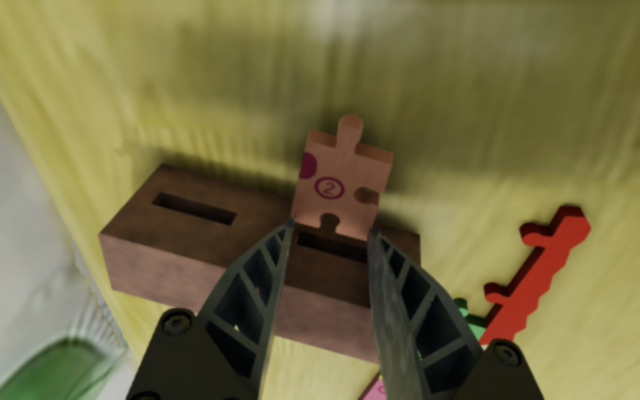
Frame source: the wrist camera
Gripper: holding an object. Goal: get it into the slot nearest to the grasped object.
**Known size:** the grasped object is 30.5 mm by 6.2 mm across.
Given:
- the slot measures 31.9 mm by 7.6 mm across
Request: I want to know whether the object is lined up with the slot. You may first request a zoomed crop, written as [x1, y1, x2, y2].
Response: [180, 40, 440, 300]
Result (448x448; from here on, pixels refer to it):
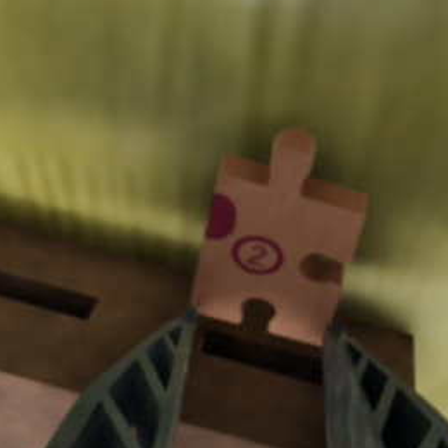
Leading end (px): [257, 318]
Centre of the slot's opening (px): [270, 358]
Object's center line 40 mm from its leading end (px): [304, 179]
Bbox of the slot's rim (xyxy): [198, 328, 339, 390]
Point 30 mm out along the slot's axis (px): [304, 259]
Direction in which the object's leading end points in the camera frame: [-0.19, 0.67, 0.72]
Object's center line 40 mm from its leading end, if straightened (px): [304, 166]
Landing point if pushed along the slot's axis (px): [249, 344]
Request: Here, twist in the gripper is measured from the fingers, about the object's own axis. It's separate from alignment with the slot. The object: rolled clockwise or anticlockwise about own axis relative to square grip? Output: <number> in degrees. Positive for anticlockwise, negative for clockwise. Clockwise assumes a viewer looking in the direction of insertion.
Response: -8
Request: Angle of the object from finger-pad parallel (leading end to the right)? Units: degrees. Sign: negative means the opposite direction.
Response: -4
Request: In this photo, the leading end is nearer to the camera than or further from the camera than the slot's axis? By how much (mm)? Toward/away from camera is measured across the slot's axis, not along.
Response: Further, 2.1 mm
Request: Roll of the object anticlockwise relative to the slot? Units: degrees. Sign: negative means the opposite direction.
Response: 1
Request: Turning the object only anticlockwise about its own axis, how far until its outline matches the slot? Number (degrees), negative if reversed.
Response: -1
